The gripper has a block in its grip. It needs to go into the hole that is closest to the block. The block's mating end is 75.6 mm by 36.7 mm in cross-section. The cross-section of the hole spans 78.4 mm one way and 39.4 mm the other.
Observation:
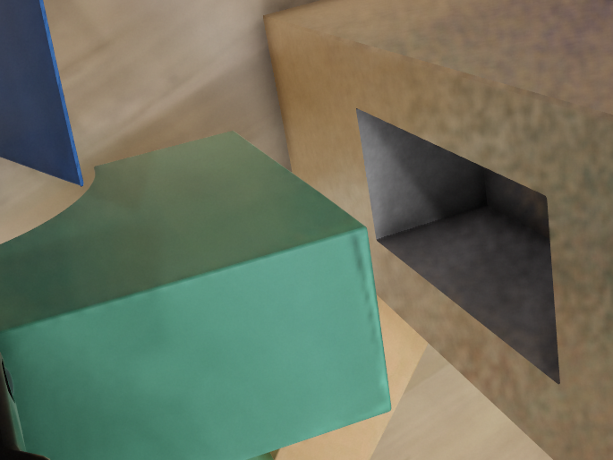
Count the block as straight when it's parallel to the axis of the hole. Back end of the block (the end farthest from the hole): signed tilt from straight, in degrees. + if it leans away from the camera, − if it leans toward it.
-2°
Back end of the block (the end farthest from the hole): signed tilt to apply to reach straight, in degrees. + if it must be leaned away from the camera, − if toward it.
2°
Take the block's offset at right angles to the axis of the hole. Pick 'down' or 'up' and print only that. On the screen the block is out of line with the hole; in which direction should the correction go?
down
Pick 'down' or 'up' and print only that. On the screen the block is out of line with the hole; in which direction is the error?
up
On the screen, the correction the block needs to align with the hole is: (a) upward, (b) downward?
(b) downward
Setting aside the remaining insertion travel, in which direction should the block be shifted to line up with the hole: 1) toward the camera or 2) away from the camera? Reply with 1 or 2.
2
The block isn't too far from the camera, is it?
No, it isn't.
